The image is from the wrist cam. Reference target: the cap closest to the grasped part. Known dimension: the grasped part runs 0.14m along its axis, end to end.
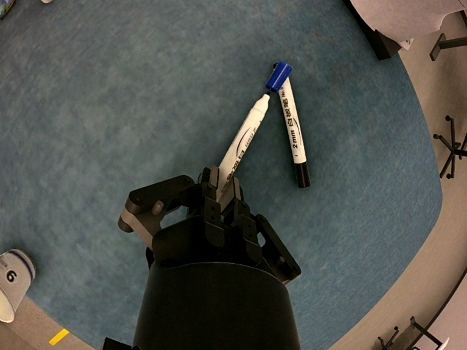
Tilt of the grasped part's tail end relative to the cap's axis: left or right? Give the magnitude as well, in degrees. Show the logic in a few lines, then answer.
Leading end at (269, 91)
50 mm back along its center line: (246, 132)
If it were straight, that would be at (244, 132)
The difference has a component of 1.8 px right
At about 1.01 px/mm, that's 1.8 / 1.01 = 1.8 mm
Its tail end leans asin(1.8 / 50) = 2° that way, so its leading end points left
So: 2 deg right
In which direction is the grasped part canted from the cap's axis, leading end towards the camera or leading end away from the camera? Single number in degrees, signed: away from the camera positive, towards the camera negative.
12
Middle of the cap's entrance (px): (271, 89)
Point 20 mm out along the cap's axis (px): (261, 105)
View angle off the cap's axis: 75 deg
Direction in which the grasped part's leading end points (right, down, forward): [0.48, -0.88, 0.06]
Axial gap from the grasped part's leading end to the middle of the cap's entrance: 3.0 mm
